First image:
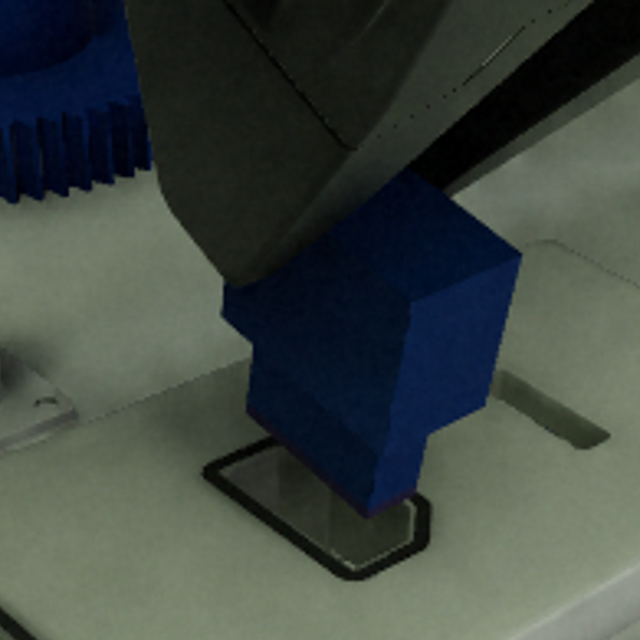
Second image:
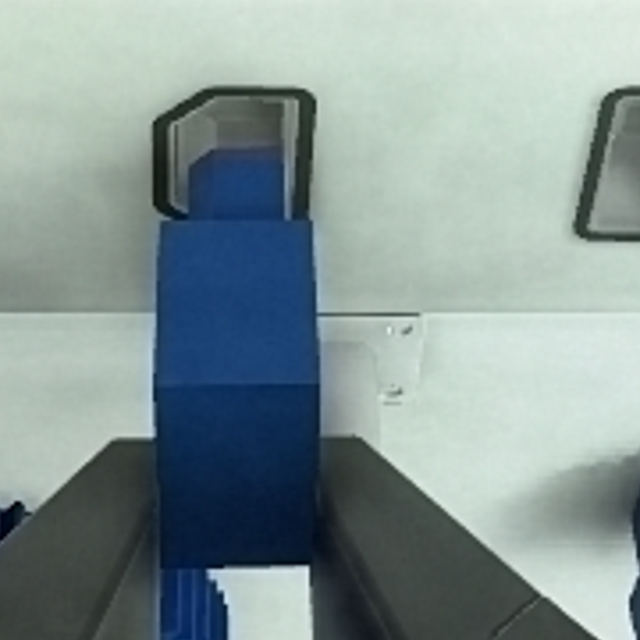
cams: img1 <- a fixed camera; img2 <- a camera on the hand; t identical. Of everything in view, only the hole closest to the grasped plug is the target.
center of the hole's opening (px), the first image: x=325, y=497
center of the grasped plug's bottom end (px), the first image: x=338, y=449
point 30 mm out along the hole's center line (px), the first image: x=328, y=201
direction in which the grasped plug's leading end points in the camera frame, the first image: [-0.21, 0.65, 0.73]
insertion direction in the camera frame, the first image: [-0.09, 0.75, 0.65]
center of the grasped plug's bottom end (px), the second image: x=235, y=218
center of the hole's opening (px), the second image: x=235, y=168
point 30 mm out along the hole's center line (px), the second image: x=234, y=492
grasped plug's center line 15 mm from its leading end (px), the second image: x=236, y=359
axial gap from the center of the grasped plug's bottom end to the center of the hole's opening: 0.64 cm
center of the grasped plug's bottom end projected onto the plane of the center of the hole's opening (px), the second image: x=235, y=156
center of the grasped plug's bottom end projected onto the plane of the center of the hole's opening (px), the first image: x=337, y=506
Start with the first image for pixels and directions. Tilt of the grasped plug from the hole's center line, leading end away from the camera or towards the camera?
away
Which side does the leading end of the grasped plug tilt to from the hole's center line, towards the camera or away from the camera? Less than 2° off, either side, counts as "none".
away
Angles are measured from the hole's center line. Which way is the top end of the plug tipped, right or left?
It's tipped right.
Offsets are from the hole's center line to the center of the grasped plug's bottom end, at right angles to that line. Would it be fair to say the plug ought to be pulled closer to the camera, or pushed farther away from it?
pushed
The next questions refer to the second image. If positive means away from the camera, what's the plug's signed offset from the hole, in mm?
-1.7 mm
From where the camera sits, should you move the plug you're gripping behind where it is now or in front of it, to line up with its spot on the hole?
Behind
